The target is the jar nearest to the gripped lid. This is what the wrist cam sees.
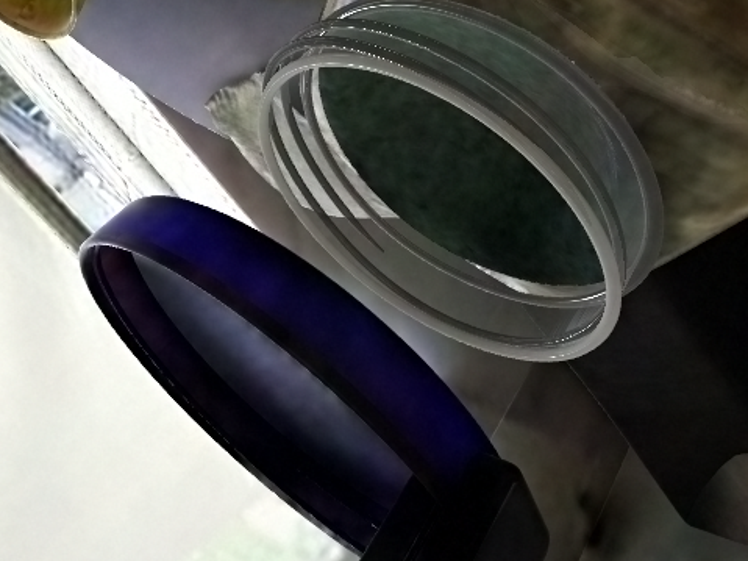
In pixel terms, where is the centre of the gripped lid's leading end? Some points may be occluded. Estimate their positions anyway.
(302, 374)

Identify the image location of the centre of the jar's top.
(414, 224)

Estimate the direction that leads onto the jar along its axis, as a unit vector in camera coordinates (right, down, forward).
[0.59, -0.64, 0.50]

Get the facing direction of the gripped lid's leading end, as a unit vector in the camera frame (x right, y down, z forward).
[0.60, -0.63, 0.50]

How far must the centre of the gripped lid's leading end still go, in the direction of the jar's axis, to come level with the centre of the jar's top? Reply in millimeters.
33 mm

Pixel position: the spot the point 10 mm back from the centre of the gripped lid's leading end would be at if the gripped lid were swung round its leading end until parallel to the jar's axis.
(272, 414)

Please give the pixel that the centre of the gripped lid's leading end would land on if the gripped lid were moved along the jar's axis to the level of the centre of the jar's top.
(390, 257)

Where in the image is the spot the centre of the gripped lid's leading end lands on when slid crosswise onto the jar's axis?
(319, 351)

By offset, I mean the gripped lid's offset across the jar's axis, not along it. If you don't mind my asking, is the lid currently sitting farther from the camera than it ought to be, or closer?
farther

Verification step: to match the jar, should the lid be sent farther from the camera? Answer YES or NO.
NO

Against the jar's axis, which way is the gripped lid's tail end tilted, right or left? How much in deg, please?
Left, 1 degree
